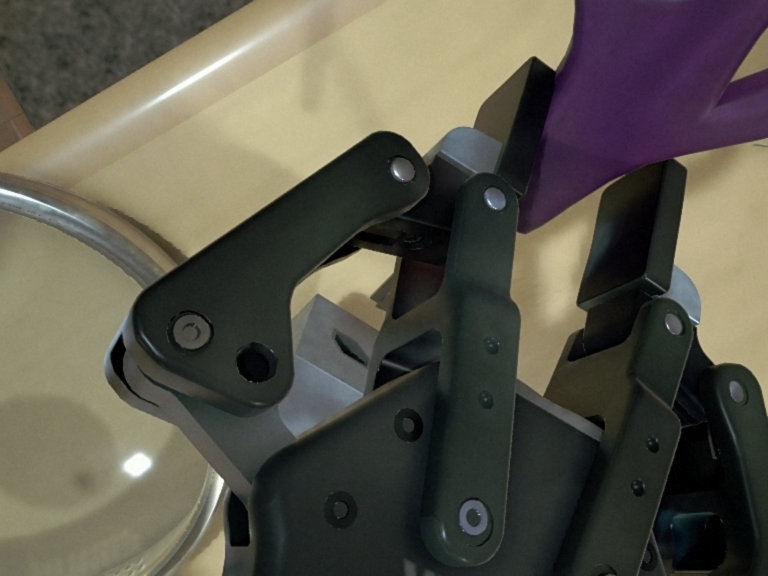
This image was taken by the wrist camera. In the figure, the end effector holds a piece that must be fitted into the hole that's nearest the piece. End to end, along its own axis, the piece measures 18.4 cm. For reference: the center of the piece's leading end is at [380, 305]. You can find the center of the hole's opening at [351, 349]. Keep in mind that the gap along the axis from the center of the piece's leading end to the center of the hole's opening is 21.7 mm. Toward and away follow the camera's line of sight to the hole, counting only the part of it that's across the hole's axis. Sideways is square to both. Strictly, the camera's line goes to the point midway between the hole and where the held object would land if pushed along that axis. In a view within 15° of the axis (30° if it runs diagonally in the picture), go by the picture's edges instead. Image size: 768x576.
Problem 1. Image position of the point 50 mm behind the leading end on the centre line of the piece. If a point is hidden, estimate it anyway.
[463, 231]
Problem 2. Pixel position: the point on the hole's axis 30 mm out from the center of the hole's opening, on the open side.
[400, 306]
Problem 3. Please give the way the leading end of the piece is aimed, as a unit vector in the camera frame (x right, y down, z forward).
[-0.47, 0.43, 0.77]
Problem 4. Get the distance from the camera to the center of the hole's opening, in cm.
25.6 cm
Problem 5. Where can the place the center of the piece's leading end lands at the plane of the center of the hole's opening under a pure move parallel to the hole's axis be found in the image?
[346, 336]
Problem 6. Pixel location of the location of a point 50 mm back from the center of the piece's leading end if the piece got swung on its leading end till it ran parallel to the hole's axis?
[476, 219]
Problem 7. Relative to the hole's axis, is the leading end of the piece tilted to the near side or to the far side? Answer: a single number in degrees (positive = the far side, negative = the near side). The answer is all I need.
+9
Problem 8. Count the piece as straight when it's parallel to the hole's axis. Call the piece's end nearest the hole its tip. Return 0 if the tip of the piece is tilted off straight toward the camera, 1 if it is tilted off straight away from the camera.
1
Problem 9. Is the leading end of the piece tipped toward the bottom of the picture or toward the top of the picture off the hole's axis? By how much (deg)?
0°
